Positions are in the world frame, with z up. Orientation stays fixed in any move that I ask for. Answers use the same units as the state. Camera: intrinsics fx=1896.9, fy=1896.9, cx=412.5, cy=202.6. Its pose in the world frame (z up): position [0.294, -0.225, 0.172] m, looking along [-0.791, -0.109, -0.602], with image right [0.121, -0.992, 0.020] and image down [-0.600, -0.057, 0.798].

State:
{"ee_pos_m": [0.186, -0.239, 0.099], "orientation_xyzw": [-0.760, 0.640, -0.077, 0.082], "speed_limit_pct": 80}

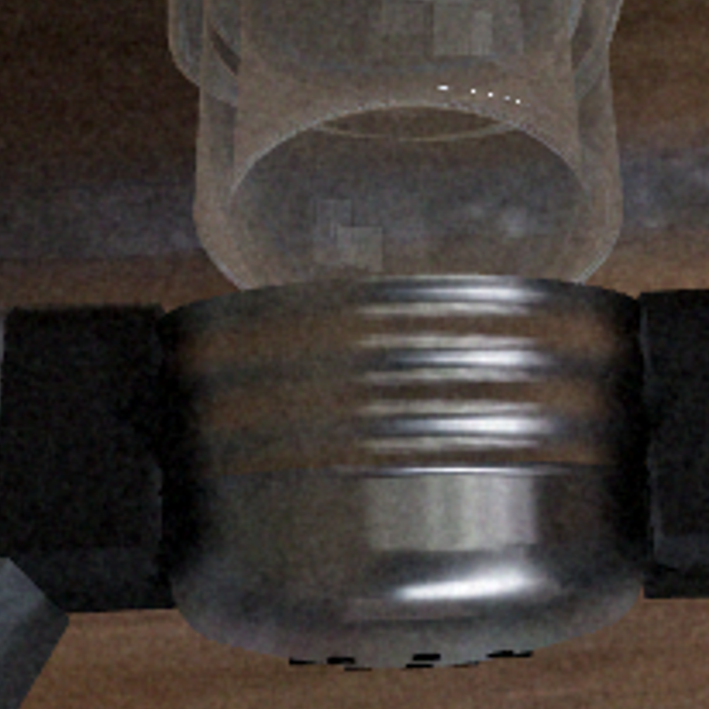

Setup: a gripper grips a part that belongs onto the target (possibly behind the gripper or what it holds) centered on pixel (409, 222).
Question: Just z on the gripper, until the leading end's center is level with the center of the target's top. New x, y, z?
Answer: [0.186, -0.239, 0.090]

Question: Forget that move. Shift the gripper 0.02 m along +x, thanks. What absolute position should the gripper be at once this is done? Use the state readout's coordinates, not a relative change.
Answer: [0.206, -0.239, 0.099]
